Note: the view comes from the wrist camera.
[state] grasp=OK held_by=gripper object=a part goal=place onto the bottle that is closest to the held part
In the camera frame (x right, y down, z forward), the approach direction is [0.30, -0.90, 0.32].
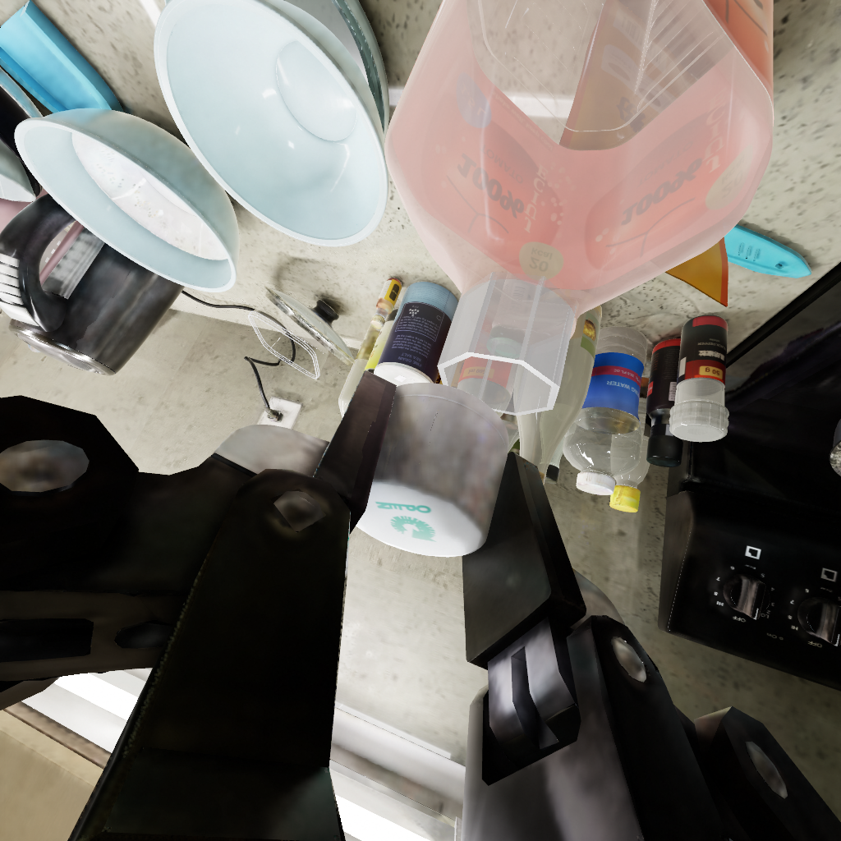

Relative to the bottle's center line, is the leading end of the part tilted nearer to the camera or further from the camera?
Further

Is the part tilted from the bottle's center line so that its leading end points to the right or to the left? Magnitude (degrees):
Left, 2°

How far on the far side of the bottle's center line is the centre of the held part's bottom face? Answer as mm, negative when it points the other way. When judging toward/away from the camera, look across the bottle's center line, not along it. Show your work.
Leading end at (437, 434), bottle at (495, 387)
Gap along the axis ≈ 11.4 mm
Pushed straight on, it lands at (450, 391)
Its miss has a component of 16.0 px further from the camera
Scale that way ≈ 1.88 px/mm
Offset = 16.0 / 1.88 = 8.5 mm
Final answer: 8.5
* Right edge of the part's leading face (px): (506, 452)
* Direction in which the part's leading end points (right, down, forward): [0.25, -0.73, 0.64]
